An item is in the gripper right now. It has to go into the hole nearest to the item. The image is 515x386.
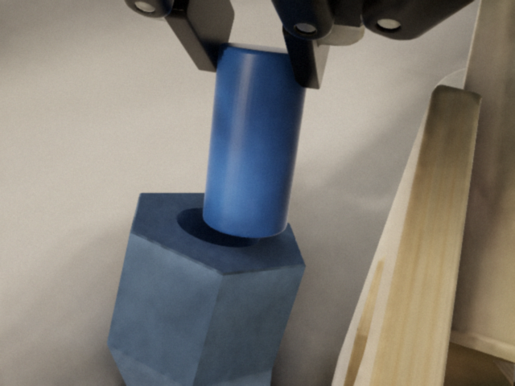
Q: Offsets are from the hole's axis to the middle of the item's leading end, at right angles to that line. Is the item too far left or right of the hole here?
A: right

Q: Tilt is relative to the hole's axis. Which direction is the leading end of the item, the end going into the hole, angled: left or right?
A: right

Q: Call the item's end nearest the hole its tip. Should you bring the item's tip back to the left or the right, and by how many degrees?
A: The left, 8.3°

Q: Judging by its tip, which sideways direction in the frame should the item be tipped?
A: Left
